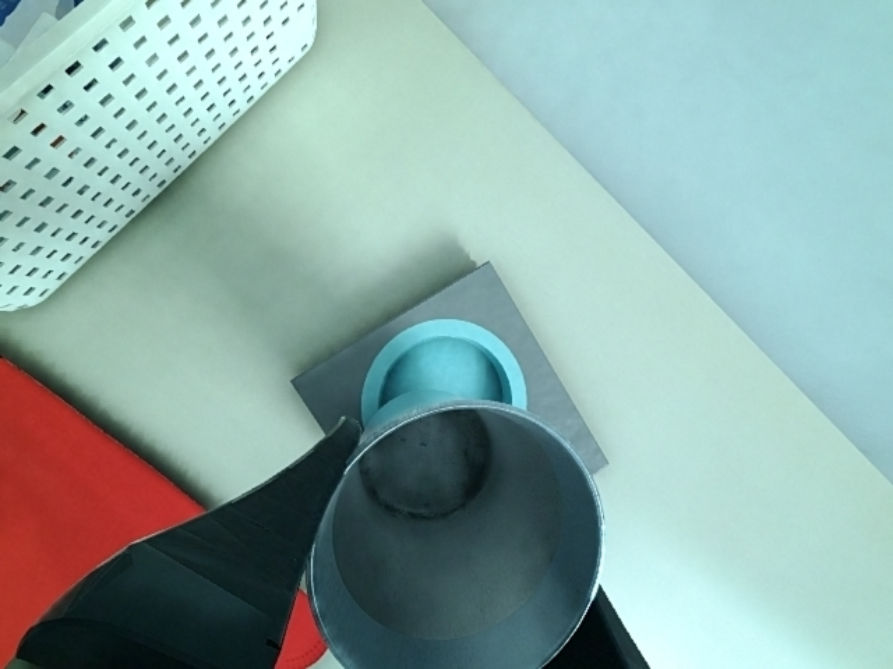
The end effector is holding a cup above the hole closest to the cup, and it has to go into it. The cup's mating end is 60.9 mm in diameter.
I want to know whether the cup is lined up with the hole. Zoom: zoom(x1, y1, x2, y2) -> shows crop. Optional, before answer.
zoom(170, 240, 580, 650)
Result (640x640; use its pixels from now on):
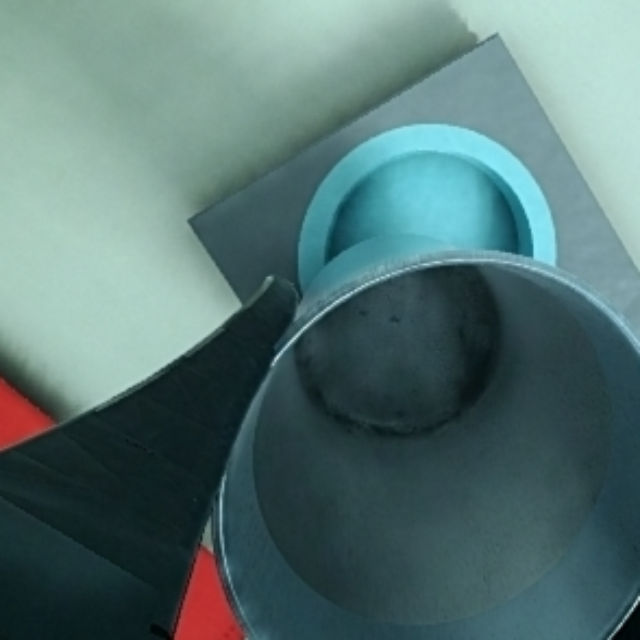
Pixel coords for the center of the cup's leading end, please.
(398, 335)
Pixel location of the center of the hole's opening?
(432, 255)
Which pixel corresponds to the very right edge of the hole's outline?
(533, 252)
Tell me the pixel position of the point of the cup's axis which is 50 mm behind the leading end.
(430, 412)
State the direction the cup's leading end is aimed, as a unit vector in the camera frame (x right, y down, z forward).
[-0.18, -0.02, 0.98]
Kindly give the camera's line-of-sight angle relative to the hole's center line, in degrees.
15 deg
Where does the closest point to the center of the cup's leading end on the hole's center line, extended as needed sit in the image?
(440, 260)
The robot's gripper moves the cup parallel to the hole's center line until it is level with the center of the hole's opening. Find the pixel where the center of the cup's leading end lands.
(393, 326)
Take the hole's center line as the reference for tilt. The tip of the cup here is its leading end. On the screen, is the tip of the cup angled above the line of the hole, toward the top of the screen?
Yes
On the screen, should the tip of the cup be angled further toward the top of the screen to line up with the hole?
No
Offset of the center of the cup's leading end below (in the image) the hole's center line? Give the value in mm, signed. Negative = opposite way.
21.0
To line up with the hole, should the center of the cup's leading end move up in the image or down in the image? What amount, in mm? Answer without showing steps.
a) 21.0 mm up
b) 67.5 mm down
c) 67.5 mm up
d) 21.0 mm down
a
